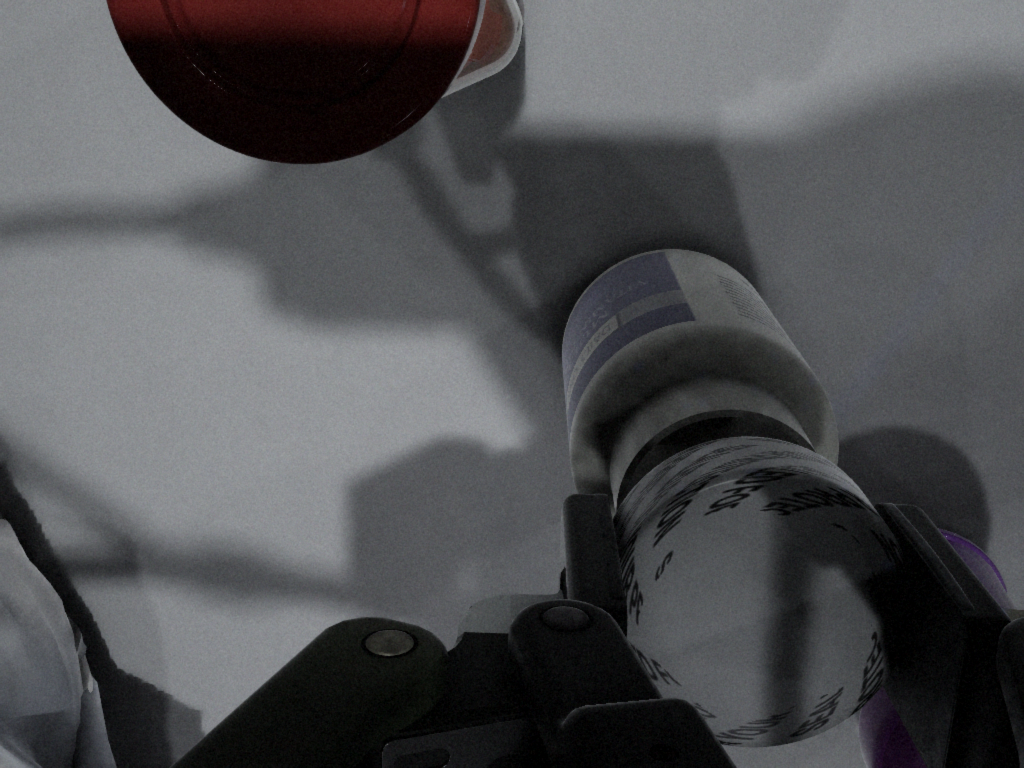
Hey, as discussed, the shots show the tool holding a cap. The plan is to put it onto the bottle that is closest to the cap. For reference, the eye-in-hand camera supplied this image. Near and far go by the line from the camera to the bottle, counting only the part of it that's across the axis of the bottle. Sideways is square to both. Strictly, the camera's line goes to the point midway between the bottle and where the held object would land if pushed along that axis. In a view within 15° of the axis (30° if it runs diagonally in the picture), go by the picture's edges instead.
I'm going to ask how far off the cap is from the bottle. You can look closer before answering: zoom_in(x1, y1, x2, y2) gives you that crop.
zoom_in(410, 258, 920, 768)
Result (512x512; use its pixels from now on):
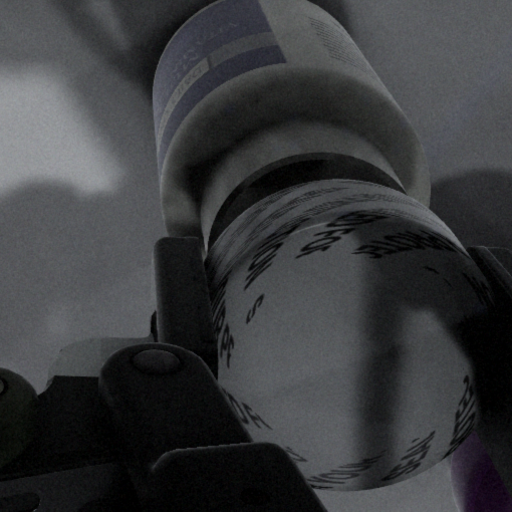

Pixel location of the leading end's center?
[330, 306]

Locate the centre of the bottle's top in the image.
[314, 252]

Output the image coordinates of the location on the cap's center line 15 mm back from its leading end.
[349, 354]

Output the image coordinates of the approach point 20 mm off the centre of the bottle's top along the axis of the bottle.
[337, 315]

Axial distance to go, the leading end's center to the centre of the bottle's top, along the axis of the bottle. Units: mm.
17 mm

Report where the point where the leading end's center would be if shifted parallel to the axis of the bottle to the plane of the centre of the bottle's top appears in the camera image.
[311, 254]

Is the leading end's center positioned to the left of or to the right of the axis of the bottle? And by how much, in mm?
left, 1 mm

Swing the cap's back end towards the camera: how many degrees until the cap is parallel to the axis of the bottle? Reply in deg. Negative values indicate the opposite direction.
-4

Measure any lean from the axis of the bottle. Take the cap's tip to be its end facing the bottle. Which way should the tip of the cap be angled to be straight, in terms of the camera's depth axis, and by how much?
Toward the camera, 4°
